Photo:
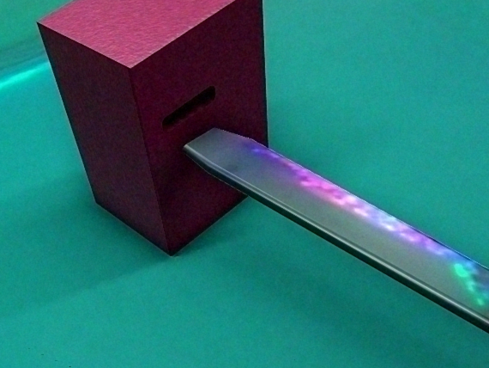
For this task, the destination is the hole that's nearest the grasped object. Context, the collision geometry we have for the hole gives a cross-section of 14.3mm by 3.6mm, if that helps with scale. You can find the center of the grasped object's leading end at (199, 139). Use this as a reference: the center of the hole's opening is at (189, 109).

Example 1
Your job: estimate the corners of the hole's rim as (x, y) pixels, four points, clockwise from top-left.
(161, 120), (214, 83), (216, 98), (164, 135)
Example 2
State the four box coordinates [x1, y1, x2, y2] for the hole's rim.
[161, 83, 216, 135]
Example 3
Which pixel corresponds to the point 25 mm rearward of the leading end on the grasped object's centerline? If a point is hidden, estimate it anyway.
(300, 195)
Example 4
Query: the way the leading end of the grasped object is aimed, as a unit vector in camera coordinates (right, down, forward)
[-0.70, -0.54, 0.48]
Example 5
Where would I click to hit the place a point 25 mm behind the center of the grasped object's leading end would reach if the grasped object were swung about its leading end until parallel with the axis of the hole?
(296, 191)
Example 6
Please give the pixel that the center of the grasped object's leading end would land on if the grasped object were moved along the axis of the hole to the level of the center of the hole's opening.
(190, 134)
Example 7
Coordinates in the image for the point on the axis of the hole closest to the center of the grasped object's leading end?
(199, 114)
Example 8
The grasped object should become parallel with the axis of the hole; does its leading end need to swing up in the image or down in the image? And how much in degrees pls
1 degree down
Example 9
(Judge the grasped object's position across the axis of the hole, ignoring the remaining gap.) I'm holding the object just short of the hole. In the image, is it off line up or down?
down
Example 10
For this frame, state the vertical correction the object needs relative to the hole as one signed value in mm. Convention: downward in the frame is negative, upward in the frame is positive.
+4.2 mm
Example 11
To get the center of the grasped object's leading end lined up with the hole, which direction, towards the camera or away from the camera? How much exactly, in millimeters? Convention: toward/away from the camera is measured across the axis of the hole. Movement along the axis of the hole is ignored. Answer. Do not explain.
3.7 mm towards
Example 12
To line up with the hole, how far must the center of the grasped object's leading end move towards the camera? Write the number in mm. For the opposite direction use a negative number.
3.7
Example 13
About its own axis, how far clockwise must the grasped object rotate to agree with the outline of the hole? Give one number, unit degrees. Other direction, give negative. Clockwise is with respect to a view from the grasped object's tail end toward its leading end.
-10
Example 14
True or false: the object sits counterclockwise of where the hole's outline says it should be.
False.
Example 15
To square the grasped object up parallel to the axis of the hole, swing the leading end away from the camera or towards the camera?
Away
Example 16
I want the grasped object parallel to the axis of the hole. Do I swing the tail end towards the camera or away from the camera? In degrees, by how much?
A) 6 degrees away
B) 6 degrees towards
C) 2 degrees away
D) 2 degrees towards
B
